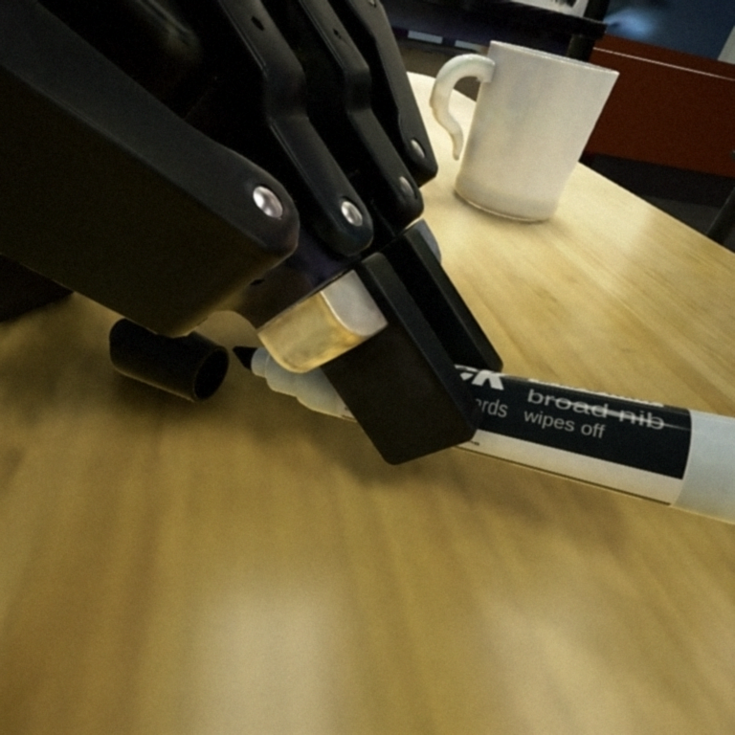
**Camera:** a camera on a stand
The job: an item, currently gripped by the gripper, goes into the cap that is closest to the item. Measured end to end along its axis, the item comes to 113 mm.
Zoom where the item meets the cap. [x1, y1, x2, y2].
[140, 220, 370, 450]
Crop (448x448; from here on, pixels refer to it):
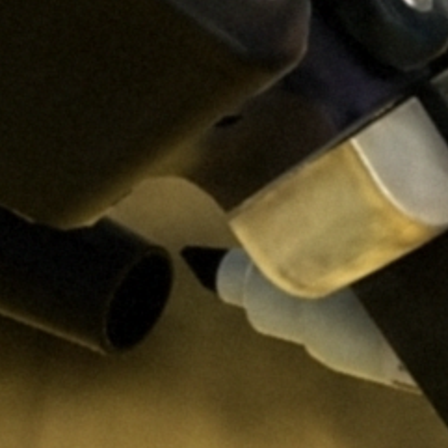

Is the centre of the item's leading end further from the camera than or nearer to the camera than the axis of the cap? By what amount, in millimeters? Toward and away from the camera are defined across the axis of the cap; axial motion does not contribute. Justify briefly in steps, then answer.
Leading end at (185, 258), cap at (139, 301)
Gap along the axis ≈ 4.6 mm
Pushed straight in, it lands at (155, 244)
Its miss has a component of 10.7 px nearer to the camera
Scale that way ≈ 3.85 px/mm
Offset = 10.7 / 3.85 = 2.8 mm
Final answer: 2.8 mm nearer

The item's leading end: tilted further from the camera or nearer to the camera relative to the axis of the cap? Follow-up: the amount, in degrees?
8° further

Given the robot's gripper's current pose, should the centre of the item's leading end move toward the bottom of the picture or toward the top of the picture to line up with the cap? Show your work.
Leading end at (185, 258), cap at (139, 301)
Gap along the axis ≈ 4.6 mm
Pushed straight in, it lands at (155, 244)
Its miss has a component of 58.3 px toward the top of the picture
Scale that way ≈ 7.89 px/mm
Offset = 58.3 / 7.89 = 7.4 mm
Final answer: Down

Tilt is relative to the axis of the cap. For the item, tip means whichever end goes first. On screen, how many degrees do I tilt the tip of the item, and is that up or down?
9°, up

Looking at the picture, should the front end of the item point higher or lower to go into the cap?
higher
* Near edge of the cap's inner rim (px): (114, 292)
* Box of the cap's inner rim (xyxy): [105, 254, 170, 348]
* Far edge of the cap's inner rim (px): (161, 310)
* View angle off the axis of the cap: 62°
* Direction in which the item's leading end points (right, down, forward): [-0.92, -0.20, 0.35]
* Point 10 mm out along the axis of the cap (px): (204, 332)
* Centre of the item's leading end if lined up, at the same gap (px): (168, 315)
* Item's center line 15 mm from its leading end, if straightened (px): (287, 304)
